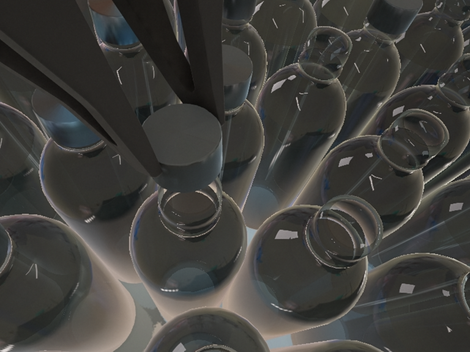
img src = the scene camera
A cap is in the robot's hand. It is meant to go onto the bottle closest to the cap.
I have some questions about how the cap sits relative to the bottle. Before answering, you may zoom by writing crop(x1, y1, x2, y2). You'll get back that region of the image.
crop(110, 90, 280, 260)
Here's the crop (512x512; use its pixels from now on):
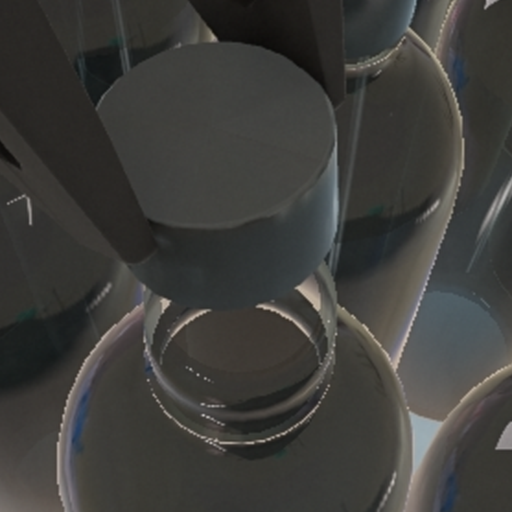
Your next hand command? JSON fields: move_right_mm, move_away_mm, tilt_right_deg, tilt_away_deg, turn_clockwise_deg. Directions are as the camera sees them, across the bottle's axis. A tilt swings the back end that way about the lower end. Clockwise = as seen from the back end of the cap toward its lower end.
{"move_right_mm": 1.7, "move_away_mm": -9.3, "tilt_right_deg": 6, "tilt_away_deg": -4, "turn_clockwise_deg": 0}
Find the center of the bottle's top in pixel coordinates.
[241, 299]
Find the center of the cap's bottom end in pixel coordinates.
[227, 215]
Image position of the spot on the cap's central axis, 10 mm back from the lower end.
[218, 165]
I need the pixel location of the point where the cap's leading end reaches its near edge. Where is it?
[226, 311]
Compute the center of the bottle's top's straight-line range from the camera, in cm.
12.6 cm
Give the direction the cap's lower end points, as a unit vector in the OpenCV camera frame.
[-0.02, 0.55, 0.84]
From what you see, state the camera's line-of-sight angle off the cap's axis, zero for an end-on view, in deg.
37 degrees
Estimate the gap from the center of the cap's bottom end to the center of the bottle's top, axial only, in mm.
5.1 mm
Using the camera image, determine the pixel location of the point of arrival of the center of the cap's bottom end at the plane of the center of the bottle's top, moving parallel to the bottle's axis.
[227, 236]
